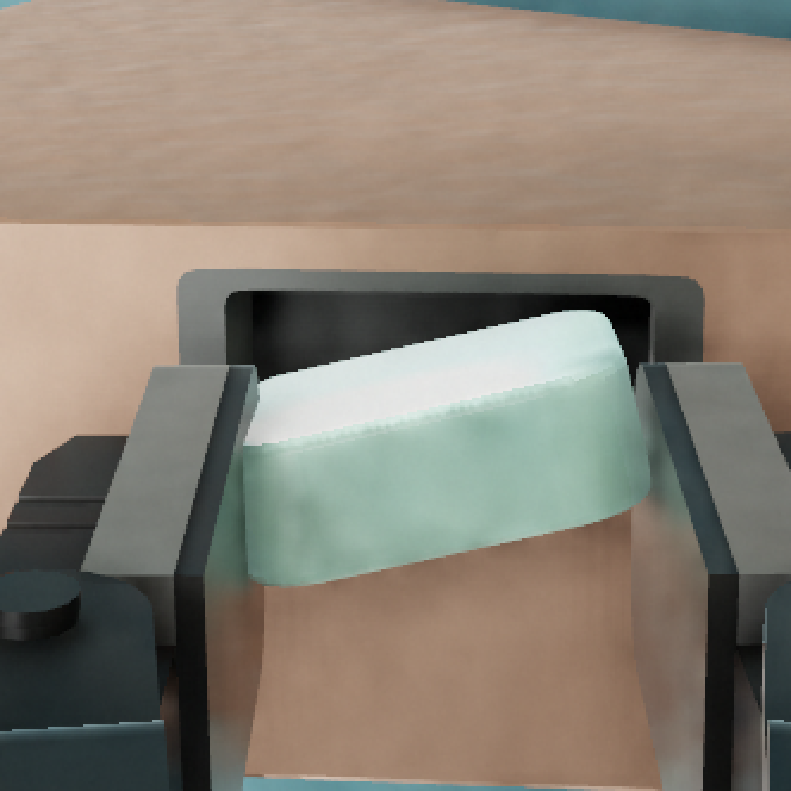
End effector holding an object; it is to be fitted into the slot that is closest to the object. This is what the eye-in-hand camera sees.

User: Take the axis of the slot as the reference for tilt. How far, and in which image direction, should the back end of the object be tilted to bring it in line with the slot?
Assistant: 2.0° to the left
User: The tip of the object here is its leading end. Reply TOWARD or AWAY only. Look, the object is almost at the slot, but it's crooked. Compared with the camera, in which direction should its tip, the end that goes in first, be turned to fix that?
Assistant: TOWARD
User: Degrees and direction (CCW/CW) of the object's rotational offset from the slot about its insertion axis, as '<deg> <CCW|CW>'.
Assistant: 13.0 CCW
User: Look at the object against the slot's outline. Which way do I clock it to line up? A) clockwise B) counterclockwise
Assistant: A
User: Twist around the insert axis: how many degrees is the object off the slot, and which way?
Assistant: 13.0°, counterclockwise
